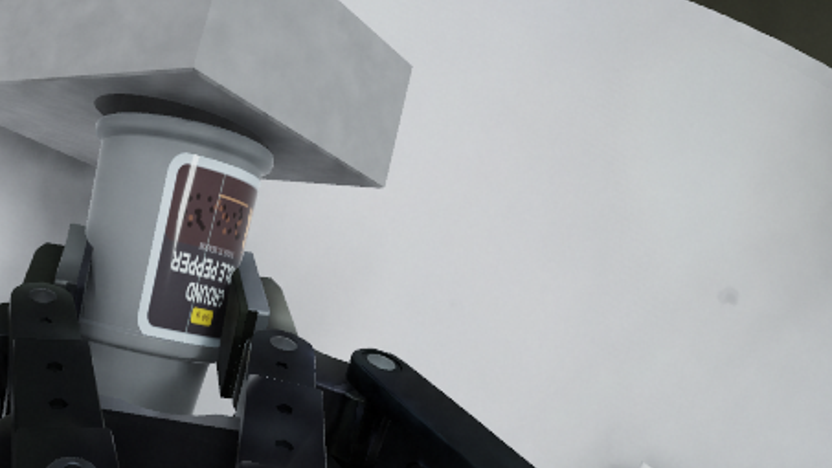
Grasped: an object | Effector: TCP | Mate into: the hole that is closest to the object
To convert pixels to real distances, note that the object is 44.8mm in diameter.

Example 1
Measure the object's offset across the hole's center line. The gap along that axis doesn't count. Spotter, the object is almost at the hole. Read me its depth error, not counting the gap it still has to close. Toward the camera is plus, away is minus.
+4.5 mm

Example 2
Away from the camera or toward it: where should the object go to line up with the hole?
Away from it

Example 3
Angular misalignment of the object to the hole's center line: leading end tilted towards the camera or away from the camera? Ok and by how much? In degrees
1 degree towards

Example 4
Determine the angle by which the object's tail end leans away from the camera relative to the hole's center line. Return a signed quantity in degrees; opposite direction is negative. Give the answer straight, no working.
1

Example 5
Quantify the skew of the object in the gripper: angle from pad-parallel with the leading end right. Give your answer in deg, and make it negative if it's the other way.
3
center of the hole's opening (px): (180, 128)
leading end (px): (185, 139)
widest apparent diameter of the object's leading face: 181 px
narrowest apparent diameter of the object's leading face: 38 px
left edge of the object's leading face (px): (98, 119)
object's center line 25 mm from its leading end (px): (163, 237)
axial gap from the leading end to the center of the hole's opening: 3.3 mm
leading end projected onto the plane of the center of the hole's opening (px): (189, 126)
